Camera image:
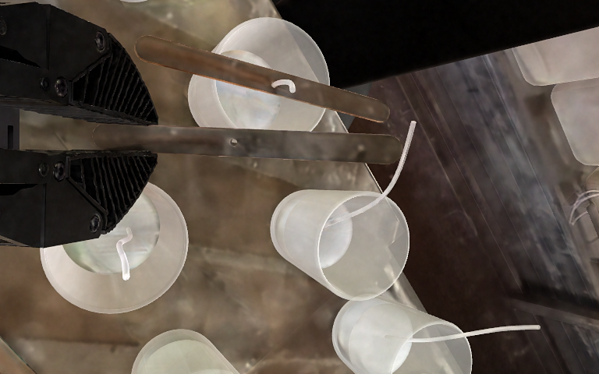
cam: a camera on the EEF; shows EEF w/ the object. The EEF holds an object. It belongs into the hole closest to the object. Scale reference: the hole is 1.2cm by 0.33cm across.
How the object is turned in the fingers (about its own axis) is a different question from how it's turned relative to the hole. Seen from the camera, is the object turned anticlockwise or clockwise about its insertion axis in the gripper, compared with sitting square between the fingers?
Anticlockwise
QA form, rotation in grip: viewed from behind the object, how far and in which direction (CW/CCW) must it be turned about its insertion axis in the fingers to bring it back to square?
9° CW
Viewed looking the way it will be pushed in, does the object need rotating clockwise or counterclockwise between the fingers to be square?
clockwise
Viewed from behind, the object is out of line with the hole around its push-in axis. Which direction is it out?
Counterclockwise
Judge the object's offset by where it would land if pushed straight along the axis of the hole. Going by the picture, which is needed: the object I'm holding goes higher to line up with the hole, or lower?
lower
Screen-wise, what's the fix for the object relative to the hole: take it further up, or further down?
Take it further down on the screen.
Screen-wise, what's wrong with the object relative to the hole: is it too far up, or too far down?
It's too far up on the screen.
